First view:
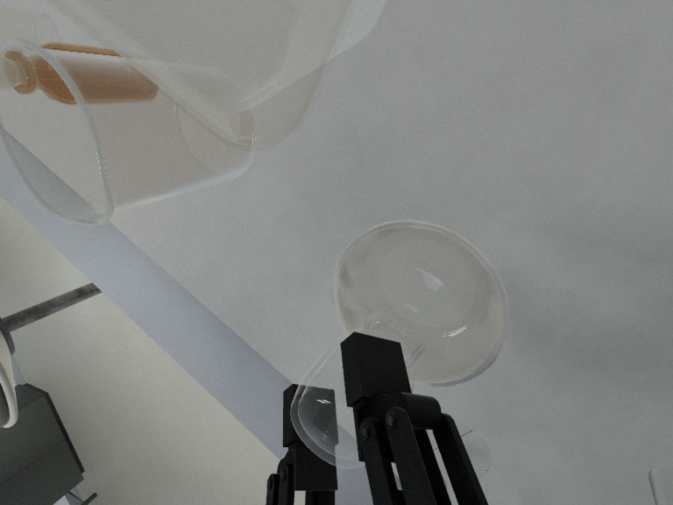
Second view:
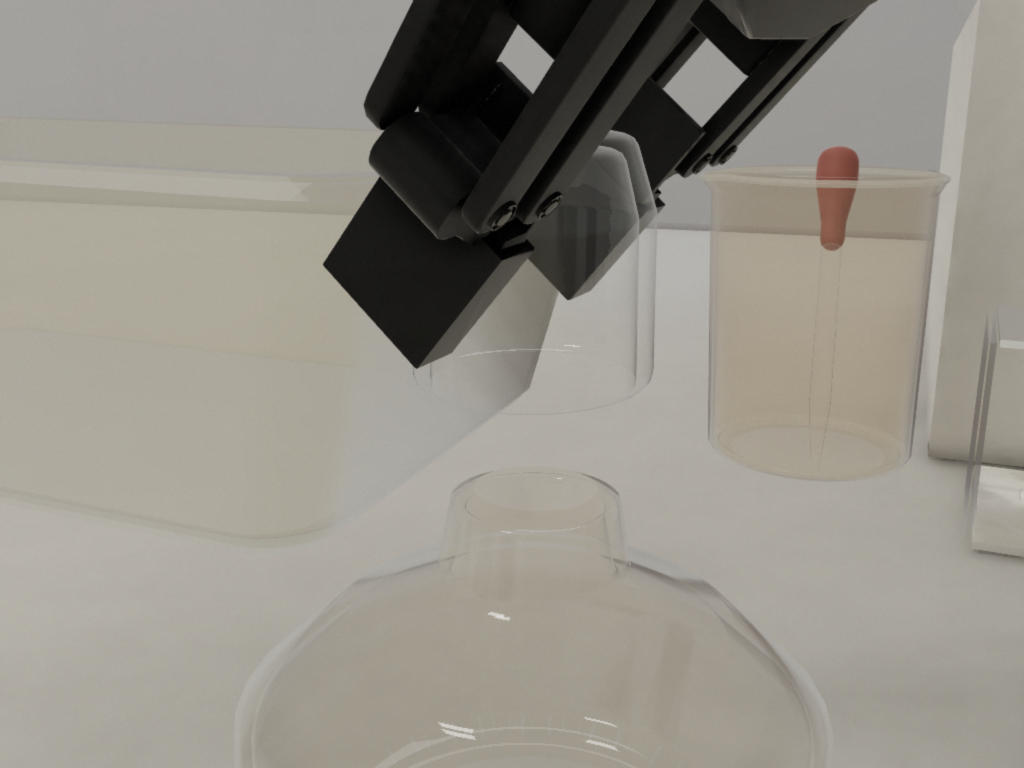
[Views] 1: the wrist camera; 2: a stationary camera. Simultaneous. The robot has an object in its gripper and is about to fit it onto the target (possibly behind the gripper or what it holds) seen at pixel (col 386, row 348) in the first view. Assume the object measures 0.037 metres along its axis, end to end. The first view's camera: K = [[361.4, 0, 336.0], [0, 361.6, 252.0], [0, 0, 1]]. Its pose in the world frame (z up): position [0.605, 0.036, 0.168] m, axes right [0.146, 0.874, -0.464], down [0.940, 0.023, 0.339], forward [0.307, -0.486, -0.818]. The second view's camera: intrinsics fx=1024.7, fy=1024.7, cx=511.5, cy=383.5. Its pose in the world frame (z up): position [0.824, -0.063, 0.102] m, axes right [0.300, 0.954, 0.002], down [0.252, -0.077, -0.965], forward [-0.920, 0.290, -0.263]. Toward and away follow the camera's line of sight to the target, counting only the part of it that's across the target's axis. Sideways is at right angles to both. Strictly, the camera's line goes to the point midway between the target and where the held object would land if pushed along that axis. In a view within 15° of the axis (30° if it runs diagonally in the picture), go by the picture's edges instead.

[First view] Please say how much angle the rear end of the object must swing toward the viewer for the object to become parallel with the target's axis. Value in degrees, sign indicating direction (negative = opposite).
+1
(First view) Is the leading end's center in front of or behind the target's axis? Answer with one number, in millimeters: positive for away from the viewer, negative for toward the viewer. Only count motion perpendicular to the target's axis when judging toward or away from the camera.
-2.1
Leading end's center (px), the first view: (372, 365)
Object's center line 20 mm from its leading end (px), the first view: (348, 400)
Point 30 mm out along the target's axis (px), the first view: (356, 395)
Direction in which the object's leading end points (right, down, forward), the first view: [0.49, -0.34, 0.80]
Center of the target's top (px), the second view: (535, 487)
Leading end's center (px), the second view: (533, 383)
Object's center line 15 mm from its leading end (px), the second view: (531, 279)
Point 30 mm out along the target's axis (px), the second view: (537, 282)
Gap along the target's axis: 15.0 mm
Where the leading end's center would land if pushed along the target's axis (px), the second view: (532, 481)
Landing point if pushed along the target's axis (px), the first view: (386, 343)
